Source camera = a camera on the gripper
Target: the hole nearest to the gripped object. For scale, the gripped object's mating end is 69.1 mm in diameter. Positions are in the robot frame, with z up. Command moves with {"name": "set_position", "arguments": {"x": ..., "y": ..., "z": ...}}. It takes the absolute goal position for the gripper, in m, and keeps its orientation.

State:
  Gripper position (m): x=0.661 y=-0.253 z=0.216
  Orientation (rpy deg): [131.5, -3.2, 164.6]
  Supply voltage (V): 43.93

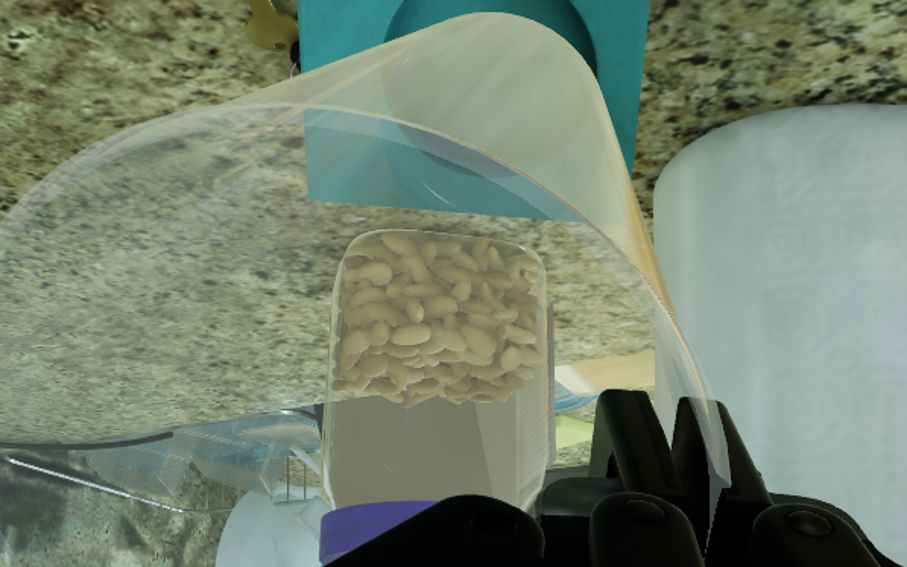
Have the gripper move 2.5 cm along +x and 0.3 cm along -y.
{"name": "set_position", "arguments": {"x": 0.686, "y": -0.256, "z": 0.216}}
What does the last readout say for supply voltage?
43.93 V
